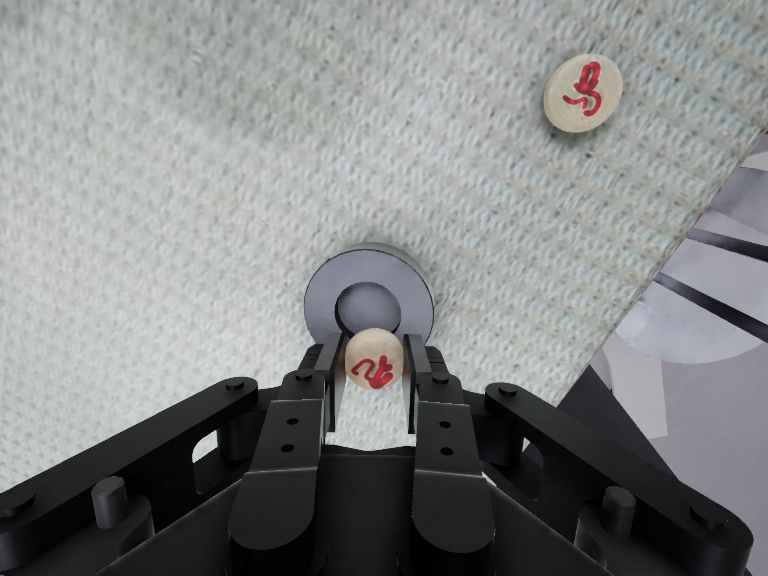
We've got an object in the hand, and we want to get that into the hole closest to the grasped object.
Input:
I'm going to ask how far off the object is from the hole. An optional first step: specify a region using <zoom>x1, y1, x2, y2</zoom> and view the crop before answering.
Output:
<zoom>290, 290, 470, 470</zoom>
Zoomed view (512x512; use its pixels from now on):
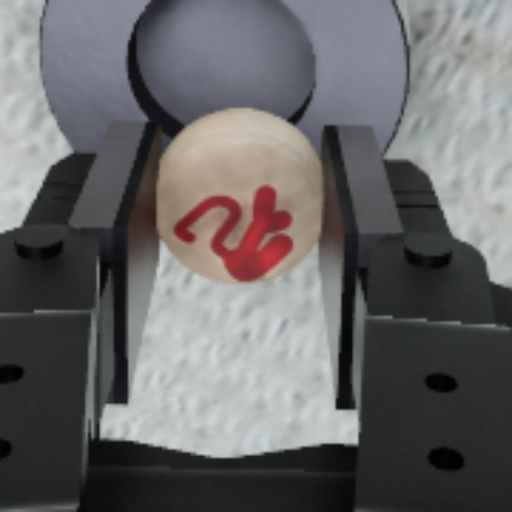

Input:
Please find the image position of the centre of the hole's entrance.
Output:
x=220, y=68

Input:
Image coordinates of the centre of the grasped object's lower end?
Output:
x=241, y=178

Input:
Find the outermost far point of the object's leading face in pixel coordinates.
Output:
x=217, y=244

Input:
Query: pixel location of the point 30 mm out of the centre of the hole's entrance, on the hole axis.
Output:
x=182, y=157

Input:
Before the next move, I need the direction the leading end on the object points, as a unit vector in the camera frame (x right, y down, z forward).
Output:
[0.00, -0.33, 0.94]

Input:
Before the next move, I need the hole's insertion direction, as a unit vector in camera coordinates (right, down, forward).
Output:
[0.12, -0.31, 0.94]

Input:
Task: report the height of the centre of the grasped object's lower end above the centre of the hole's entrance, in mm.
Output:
7.4 mm

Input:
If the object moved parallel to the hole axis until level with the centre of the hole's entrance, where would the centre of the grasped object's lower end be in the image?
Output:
x=248, y=155

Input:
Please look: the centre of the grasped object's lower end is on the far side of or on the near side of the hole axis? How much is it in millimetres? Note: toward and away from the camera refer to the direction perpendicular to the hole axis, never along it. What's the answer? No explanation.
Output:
far side, 12.4 mm

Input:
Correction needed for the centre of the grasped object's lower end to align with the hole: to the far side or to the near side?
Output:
near side

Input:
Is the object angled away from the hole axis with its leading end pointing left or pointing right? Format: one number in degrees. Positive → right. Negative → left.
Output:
-7

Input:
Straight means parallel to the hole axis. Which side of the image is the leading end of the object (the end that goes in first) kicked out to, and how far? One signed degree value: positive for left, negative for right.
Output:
7°

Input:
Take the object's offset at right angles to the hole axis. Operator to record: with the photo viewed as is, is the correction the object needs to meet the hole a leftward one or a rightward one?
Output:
Leftward
